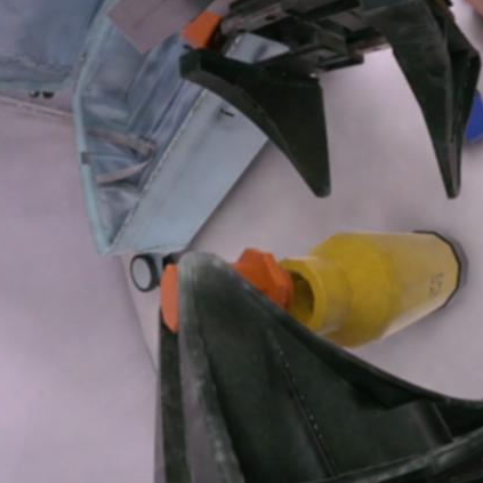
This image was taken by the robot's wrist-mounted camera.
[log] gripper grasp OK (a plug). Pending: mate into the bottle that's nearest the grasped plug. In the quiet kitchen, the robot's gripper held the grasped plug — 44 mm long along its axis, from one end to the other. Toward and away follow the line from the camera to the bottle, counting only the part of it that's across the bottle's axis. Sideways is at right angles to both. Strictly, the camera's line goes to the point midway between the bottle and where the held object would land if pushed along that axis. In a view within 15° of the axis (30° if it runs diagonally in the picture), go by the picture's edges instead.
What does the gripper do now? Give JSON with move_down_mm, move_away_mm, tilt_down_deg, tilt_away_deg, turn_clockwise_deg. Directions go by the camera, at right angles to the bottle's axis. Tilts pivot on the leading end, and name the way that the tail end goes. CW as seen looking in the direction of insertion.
{"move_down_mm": 5.2, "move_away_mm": -0.1, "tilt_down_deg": 0, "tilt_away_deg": -14, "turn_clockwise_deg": 0}
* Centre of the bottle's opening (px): x=289, y=301
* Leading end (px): x=279, y=289
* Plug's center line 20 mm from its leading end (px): x=233, y=294
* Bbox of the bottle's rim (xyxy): [267, 271, 313, 331]
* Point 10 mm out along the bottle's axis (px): x=272, y=303
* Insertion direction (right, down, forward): [0.73, 0.17, 0.66]
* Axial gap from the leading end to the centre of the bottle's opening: 5.0 mm
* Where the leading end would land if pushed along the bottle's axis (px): x=287, y=288
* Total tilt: 14°
